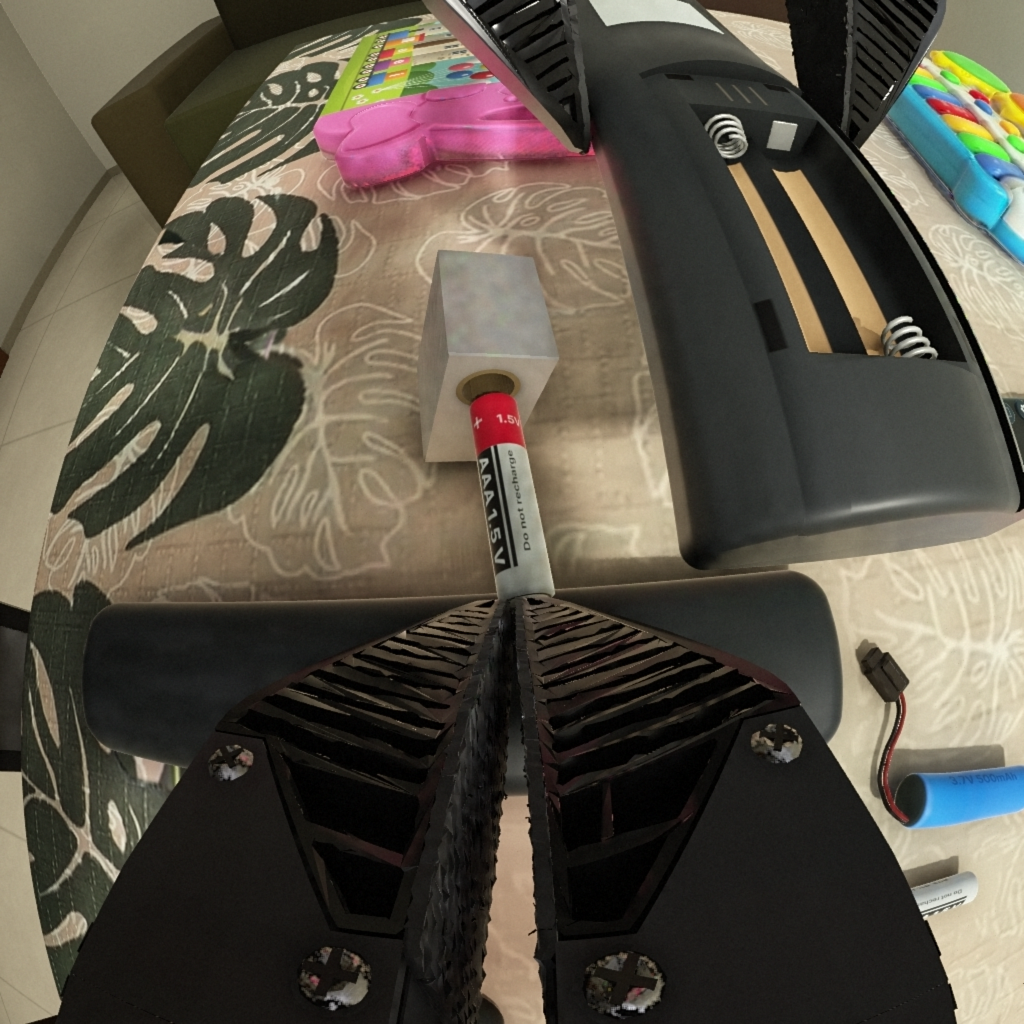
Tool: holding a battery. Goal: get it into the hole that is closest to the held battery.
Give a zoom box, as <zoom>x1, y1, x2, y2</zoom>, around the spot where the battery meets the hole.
<zoom>350, 310, 620, 580</zoom>
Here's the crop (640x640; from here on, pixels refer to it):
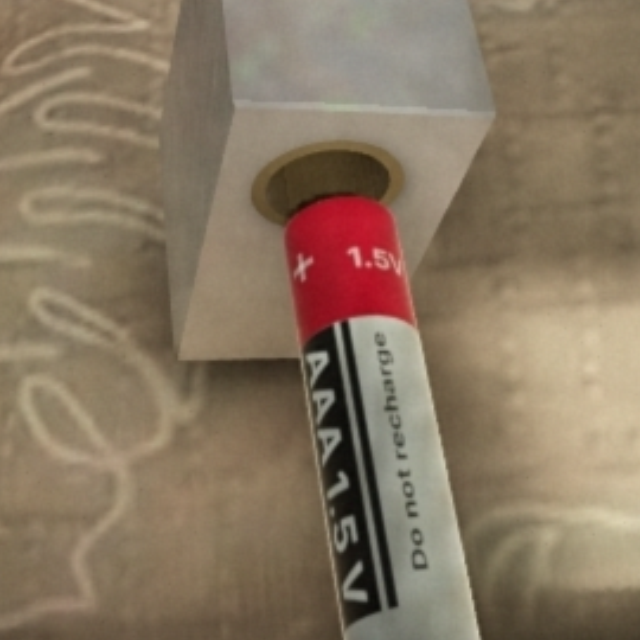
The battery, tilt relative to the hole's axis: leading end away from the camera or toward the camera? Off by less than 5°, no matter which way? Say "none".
none
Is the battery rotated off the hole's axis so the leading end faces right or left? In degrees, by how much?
left, 1°
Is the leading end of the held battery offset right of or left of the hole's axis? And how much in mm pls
right, 0.4 mm
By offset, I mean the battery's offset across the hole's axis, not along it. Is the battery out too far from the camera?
Yes
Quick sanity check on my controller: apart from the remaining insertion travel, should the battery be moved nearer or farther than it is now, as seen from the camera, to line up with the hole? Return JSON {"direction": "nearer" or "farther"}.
{"direction": "nearer"}
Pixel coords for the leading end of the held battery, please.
(337, 218)
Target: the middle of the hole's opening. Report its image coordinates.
(327, 187)
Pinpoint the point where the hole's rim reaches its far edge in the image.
(333, 221)
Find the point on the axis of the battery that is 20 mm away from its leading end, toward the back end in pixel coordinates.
(370, 408)
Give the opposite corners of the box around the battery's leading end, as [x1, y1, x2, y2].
[282, 183, 391, 250]
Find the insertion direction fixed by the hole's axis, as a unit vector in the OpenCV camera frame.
[-0.15, -0.92, 0.36]
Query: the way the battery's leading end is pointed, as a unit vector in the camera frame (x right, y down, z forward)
[-0.16, -0.90, 0.41]
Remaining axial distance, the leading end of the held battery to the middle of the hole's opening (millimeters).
1.8 mm
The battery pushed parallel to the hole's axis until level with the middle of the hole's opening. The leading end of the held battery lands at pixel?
(334, 202)
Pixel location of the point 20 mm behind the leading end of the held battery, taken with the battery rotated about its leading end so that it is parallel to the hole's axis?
(367, 415)
